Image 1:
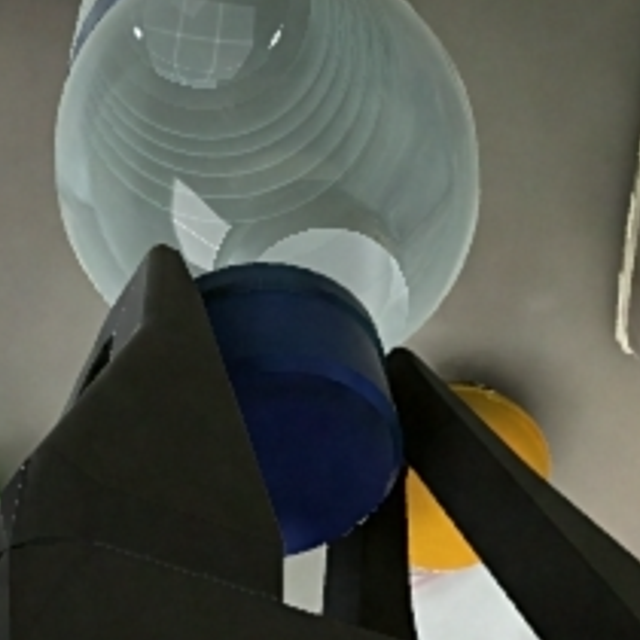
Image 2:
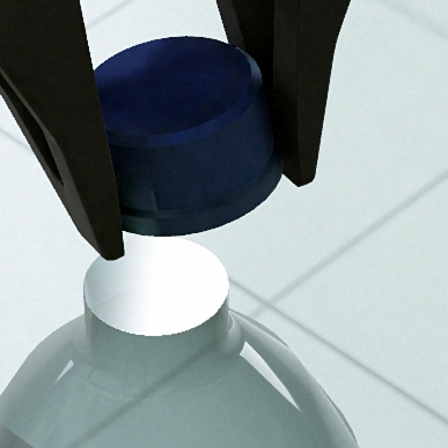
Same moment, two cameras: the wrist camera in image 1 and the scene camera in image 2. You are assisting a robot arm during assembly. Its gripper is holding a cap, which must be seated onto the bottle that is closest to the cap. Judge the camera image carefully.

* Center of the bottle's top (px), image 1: (323, 310)
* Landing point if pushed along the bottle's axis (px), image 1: (244, 324)
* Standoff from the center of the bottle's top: 17 mm
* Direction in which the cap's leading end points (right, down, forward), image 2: [0.13, 0.79, 0.60]
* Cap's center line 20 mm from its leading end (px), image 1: (272, 470)
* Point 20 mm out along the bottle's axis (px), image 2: (152, 202)
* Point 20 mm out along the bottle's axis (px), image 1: (345, 367)
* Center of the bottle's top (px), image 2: (155, 285)
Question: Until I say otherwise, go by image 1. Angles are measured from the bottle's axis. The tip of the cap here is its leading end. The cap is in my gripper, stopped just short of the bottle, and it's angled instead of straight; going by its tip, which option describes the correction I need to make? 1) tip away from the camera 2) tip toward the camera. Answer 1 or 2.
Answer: 1
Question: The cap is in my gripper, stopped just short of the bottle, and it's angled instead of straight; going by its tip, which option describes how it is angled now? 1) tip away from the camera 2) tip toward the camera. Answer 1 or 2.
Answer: 2
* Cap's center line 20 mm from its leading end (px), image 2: (165, 84)
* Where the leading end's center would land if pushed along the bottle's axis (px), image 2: (187, 244)
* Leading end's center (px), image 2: (185, 176)
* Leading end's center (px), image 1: (255, 372)
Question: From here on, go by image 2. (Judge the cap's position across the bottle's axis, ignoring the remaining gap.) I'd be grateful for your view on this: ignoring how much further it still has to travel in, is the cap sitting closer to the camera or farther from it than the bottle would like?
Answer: farther
